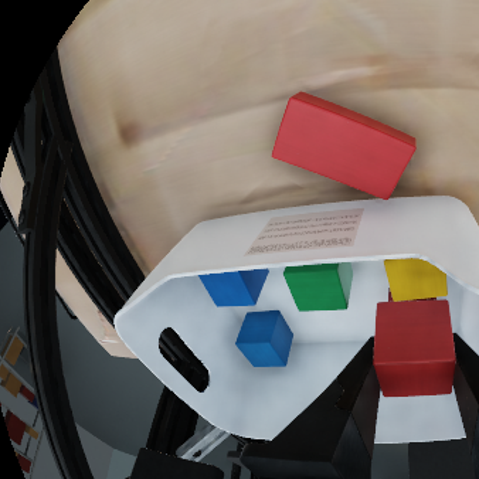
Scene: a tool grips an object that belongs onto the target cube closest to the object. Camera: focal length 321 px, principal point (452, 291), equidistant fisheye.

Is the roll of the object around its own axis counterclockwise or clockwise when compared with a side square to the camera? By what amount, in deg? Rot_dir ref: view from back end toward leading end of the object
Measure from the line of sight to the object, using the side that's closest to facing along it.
counterclockwise, 1°
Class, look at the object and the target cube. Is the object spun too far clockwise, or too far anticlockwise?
clockwise
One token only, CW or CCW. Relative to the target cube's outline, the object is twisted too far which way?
CW
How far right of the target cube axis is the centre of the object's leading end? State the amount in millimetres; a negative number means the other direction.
-2
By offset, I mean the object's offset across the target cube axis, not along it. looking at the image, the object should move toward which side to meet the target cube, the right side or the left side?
the right side
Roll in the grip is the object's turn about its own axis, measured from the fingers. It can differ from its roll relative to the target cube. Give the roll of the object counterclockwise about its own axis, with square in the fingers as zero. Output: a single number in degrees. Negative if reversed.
-1
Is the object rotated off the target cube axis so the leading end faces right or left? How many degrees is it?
0°
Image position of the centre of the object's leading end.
(413, 321)
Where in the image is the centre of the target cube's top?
(417, 279)
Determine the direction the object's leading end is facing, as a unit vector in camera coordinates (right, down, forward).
[-0.10, -0.73, 0.67]
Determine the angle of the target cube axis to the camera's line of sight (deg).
43°
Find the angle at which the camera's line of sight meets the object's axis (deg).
53°
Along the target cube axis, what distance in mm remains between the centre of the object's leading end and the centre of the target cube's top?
27 mm
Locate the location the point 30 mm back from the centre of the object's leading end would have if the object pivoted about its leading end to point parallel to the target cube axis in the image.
(416, 380)
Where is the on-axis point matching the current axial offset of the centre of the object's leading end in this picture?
(419, 321)
